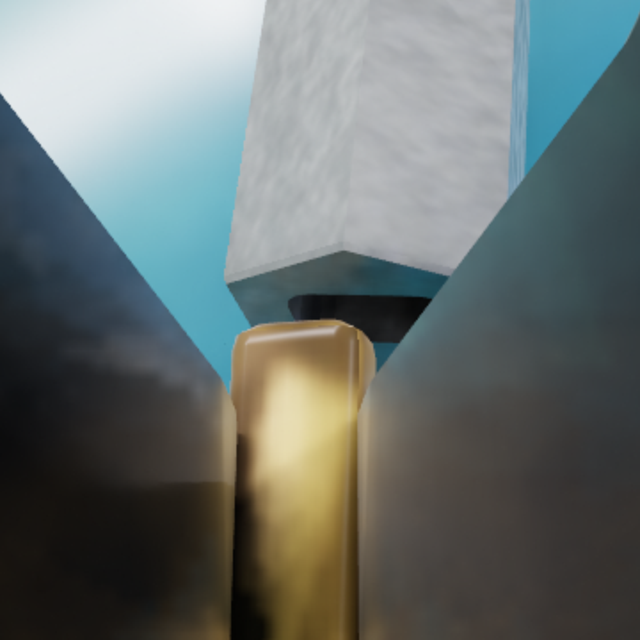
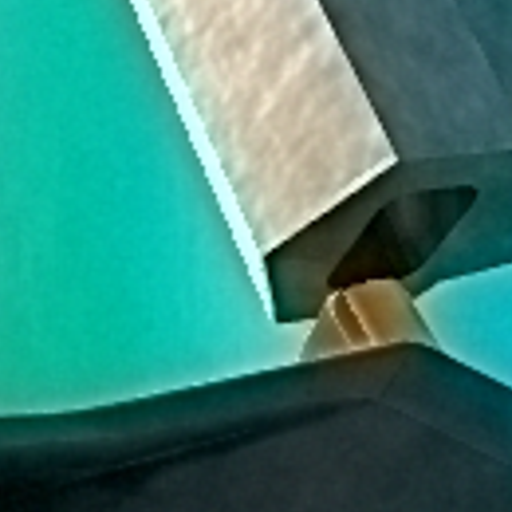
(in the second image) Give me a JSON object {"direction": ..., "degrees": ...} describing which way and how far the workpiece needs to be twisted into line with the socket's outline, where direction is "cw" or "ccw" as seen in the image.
{"direction": "cw", "degrees": 5}

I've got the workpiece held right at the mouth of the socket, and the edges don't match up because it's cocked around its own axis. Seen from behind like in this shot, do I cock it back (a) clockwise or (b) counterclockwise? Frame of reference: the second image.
a

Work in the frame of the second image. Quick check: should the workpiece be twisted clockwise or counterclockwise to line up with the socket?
clockwise

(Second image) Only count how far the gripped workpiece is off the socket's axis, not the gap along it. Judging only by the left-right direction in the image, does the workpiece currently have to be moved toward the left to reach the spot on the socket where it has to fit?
No

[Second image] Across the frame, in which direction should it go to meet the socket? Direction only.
right

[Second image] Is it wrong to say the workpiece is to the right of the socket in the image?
Yes

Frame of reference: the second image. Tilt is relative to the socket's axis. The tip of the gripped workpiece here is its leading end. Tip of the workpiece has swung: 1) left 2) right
1

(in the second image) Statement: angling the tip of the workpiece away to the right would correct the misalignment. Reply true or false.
true
